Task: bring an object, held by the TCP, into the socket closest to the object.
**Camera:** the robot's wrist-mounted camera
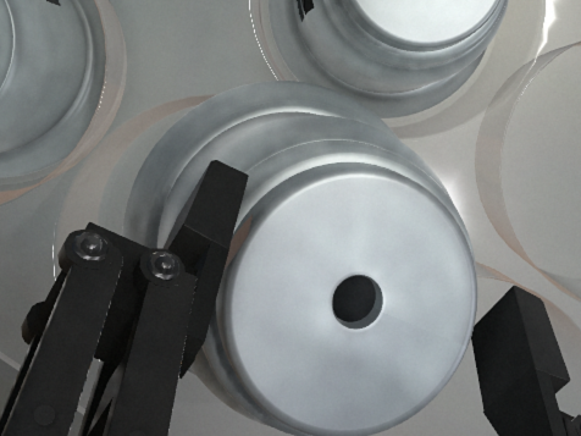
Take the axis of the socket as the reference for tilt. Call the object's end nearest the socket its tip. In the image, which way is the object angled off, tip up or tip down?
Tip down
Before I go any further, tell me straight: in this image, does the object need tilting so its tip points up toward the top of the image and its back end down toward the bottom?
Yes
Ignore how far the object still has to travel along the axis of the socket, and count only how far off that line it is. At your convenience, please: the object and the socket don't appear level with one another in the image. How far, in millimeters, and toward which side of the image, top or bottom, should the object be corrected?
Toward the bottom, 8.3 mm
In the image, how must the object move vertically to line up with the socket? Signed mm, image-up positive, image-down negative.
-8.3 mm
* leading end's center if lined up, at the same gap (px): (207, 262)
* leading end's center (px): (282, 232)
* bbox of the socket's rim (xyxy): [54, 93, 366, 403]
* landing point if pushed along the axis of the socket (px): (282, 221)
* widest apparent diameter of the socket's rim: 316 px
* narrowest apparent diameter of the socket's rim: 305 px
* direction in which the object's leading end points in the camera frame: [-0.26, 0.06, 0.96]
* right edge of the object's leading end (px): (424, 226)
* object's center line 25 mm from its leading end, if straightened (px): (282, 250)
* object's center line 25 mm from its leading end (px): (298, 247)
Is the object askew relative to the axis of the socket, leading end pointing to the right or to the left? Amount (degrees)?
10° left
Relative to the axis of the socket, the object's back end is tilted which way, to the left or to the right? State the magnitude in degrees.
10° right
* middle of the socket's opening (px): (213, 247)
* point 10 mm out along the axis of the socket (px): (210, 254)
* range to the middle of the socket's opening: 22.9 cm
